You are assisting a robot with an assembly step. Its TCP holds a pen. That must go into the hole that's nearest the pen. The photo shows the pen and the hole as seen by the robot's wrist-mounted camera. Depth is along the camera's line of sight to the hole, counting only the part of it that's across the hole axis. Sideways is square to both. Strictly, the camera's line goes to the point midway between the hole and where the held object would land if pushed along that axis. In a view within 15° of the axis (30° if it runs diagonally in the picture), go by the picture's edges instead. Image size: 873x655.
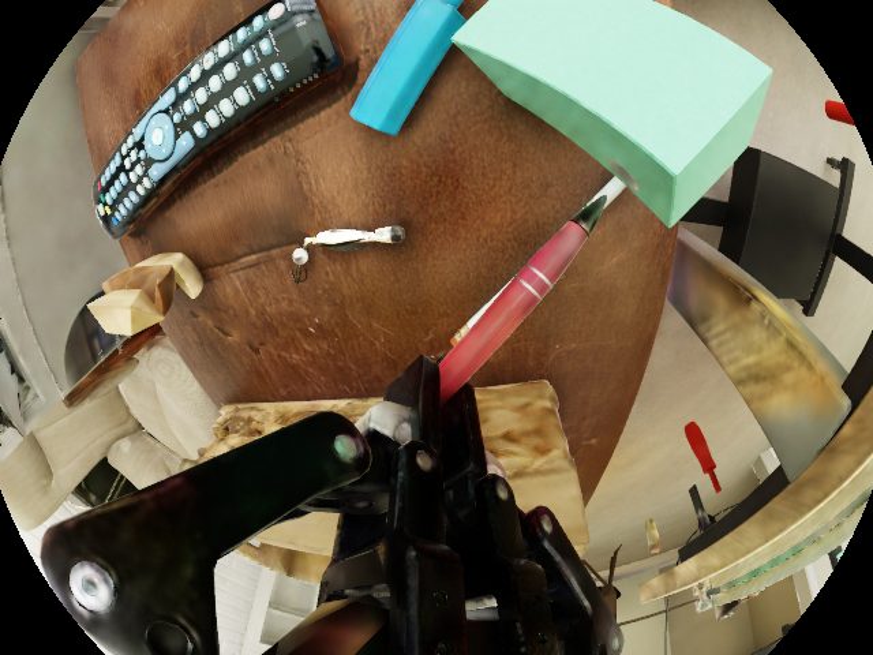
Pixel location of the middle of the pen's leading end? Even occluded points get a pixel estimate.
(607, 194)
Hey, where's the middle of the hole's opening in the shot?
(624, 175)
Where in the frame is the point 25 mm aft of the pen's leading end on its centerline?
(563, 247)
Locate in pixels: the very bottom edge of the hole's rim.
(637, 189)
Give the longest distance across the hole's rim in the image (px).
39
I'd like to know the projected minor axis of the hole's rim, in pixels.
8
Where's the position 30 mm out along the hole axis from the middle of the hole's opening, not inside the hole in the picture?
(561, 237)
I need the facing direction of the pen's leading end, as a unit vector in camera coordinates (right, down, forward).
[0.64, -0.74, -0.20]
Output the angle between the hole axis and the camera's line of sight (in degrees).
76.5
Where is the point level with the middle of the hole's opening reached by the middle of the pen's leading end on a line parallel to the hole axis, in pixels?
(623, 178)
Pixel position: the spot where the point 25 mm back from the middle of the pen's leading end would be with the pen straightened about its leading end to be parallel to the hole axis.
(556, 243)
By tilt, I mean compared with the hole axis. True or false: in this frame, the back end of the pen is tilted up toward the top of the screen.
False
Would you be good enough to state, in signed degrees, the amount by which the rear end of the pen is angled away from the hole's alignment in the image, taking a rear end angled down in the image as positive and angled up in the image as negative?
+5.5°
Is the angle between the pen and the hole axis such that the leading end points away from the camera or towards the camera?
away
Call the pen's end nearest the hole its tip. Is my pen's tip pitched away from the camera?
Yes.
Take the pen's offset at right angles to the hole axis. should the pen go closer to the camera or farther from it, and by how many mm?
closer to the camera, 4.6 mm
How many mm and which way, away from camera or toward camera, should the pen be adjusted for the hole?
4.6 mm toward the camera.
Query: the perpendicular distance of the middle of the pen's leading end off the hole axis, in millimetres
4.7
